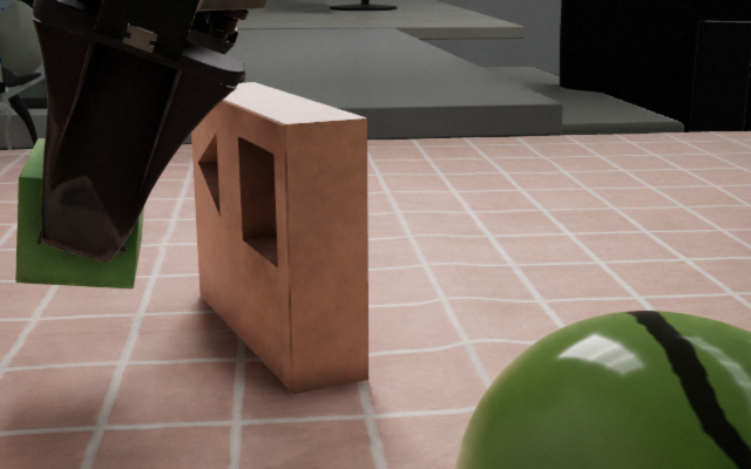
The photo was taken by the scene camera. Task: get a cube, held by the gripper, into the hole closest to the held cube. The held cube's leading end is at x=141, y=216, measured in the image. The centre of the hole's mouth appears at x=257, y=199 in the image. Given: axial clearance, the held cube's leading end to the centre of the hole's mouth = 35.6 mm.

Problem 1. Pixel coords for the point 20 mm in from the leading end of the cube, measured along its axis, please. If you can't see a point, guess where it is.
x=75, y=210
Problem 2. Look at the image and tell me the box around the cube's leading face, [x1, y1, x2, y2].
[133, 147, 149, 289]
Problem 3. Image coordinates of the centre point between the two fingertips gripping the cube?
x=79, y=225
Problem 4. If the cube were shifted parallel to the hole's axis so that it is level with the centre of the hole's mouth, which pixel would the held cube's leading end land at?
x=250, y=204
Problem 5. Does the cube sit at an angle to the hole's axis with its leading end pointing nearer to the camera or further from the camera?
nearer
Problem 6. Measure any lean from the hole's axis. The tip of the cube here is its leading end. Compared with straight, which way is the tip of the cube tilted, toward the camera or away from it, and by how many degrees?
Toward the camera, 13°
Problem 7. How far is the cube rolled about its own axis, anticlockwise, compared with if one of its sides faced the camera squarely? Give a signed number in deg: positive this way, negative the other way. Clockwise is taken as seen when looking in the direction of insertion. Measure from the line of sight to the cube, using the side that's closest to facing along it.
-24
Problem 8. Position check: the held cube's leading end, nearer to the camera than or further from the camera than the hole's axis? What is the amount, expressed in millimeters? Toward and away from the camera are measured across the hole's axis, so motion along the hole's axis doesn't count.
8.0 mm further
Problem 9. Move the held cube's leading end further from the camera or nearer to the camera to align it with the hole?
nearer
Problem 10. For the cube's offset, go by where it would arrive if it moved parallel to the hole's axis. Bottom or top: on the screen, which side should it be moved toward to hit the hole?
top
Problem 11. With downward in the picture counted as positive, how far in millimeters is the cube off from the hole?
+1.3 mm
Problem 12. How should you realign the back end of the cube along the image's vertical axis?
Tilt it down
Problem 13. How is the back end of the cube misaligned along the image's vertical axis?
Tilted up
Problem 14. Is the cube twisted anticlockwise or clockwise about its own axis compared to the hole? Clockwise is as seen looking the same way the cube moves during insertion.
clockwise
